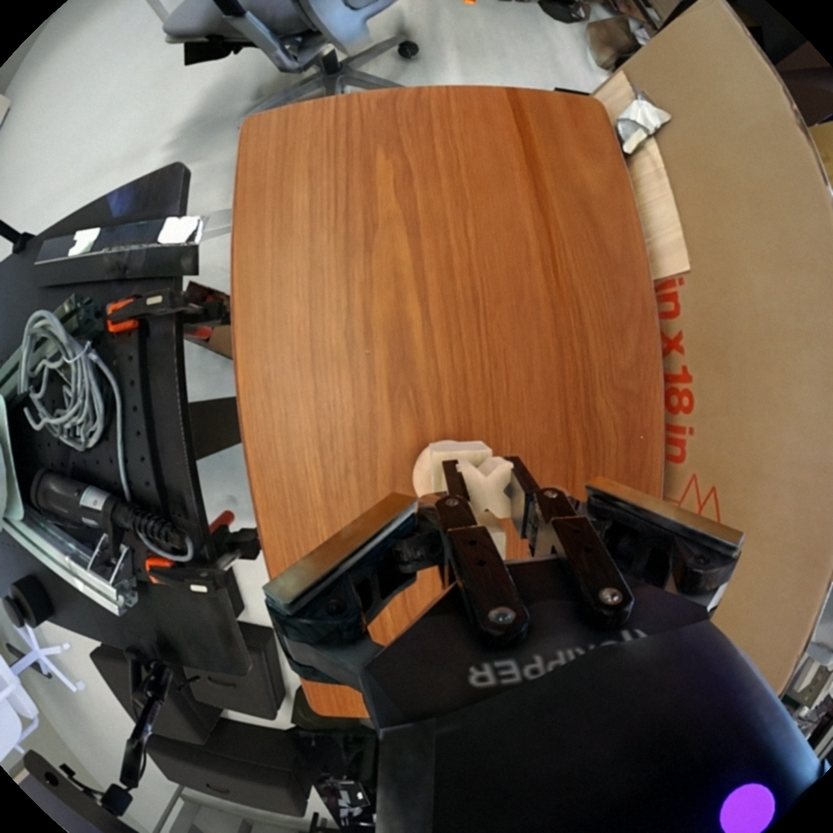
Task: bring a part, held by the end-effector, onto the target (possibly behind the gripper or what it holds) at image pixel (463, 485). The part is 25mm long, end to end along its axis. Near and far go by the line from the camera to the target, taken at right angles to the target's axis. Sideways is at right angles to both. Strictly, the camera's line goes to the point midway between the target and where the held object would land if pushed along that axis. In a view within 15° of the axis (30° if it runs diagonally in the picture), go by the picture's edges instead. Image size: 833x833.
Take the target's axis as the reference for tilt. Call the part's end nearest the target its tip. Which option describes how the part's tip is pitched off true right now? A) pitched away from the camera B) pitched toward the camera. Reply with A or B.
A
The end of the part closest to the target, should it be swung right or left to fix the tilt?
It should be swung right.
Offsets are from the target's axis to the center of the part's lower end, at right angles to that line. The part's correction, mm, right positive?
-6.5 mm
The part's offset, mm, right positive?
6.5 mm
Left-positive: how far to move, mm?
6.5 mm
